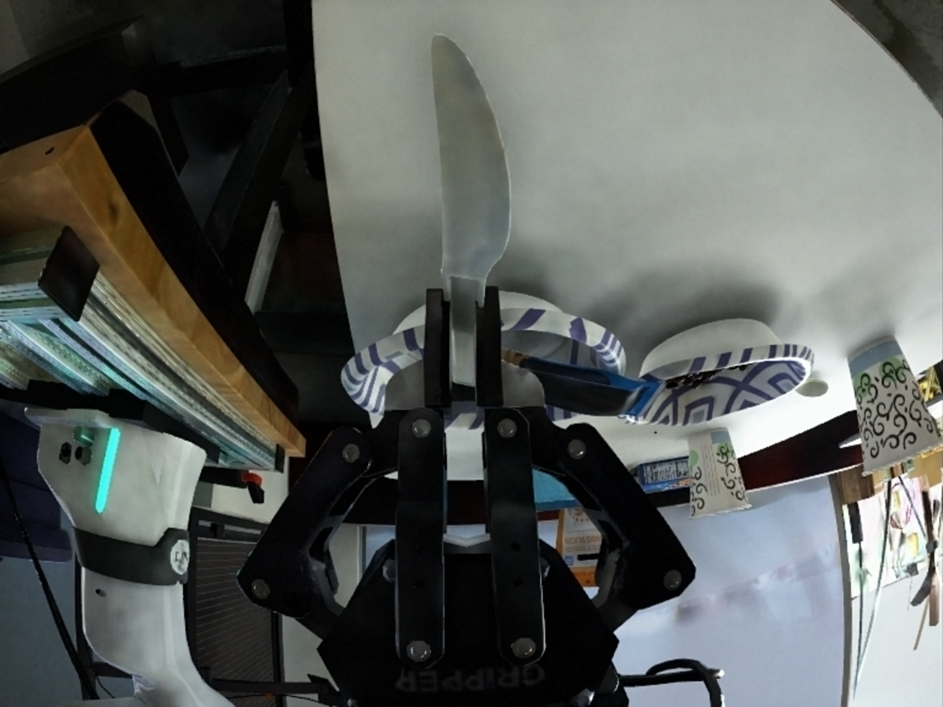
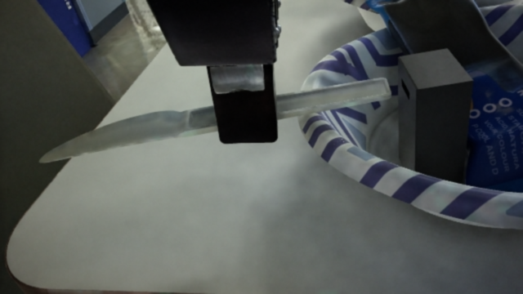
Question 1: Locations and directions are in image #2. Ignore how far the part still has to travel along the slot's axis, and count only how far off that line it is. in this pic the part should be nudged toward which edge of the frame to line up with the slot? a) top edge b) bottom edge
b
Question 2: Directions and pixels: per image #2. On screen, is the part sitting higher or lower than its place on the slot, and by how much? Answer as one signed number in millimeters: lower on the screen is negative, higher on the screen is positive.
+1.4 mm
